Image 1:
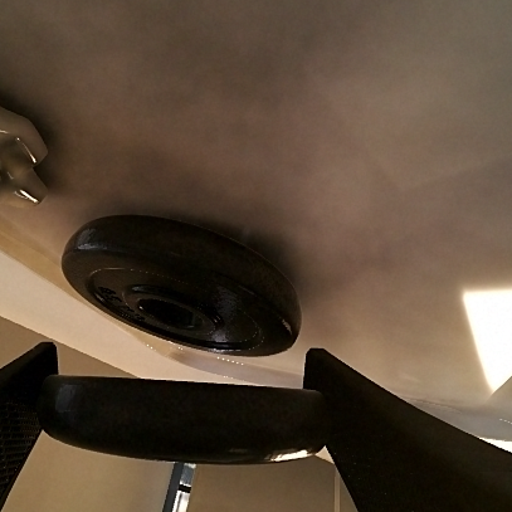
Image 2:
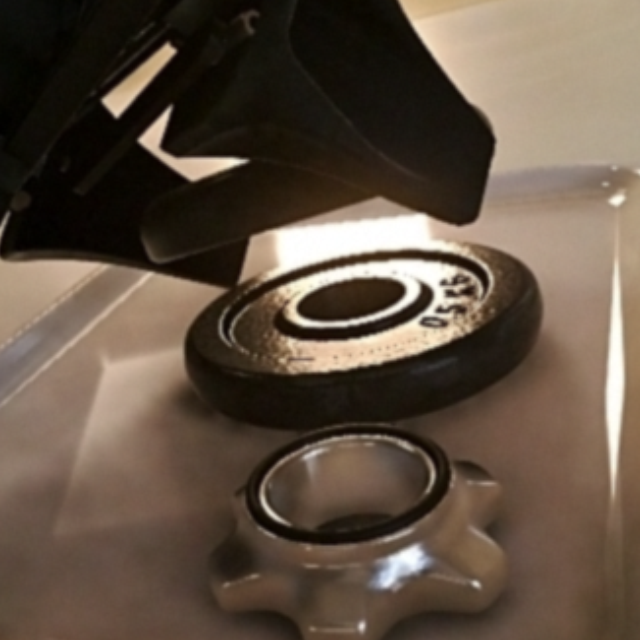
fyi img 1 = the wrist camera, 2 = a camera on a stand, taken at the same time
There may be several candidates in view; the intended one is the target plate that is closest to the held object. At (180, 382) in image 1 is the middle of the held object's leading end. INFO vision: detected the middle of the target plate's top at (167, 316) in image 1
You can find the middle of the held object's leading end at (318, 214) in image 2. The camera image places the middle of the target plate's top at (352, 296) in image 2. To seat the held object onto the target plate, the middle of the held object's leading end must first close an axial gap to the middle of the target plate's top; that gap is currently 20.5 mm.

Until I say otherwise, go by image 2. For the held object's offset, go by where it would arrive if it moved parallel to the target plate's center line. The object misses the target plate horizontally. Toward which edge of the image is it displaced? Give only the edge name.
left

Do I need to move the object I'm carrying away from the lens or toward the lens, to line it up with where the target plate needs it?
I need to move it toward the lens.

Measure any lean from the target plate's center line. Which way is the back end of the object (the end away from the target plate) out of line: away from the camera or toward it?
Away from the camera
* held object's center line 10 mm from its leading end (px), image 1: (179, 414)
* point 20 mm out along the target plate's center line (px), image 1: (150, 368)
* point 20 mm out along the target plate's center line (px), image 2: (339, 224)
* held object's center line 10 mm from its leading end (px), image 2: (308, 177)
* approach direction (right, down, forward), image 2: [0.23, 0.89, 0.40]
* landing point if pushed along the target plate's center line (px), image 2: (331, 285)
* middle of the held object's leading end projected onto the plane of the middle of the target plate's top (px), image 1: (196, 328)
